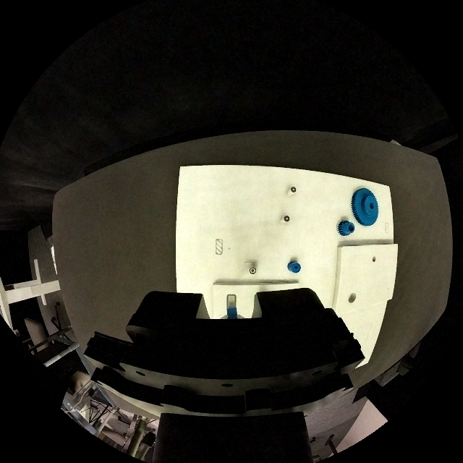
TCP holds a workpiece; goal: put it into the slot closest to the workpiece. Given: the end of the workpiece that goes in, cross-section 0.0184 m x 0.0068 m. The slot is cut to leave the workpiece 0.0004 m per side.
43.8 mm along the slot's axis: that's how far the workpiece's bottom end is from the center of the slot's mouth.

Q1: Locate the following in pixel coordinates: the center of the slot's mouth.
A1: (231, 302)
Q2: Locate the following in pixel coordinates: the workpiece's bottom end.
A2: (232, 314)
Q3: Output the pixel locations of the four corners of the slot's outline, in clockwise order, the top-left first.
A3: (228, 295), (234, 296), (234, 309), (228, 309)
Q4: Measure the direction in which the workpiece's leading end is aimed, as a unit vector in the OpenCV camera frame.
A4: [-0.01, 0.10, 0.99]
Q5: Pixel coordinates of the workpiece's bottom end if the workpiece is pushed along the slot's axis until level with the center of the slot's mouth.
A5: (232, 299)
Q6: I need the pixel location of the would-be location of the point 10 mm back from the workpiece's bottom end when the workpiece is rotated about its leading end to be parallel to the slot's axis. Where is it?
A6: (232, 318)
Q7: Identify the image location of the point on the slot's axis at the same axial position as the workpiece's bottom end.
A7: (231, 317)
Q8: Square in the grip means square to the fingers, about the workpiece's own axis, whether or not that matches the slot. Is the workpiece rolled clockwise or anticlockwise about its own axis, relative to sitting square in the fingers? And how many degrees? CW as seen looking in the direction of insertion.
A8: 6 degrees anticlockwise
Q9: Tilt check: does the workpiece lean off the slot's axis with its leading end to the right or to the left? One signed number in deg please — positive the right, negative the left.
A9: -1
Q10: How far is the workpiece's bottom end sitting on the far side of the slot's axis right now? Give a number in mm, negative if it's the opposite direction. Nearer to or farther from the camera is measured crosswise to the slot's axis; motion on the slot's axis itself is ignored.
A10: -4.4
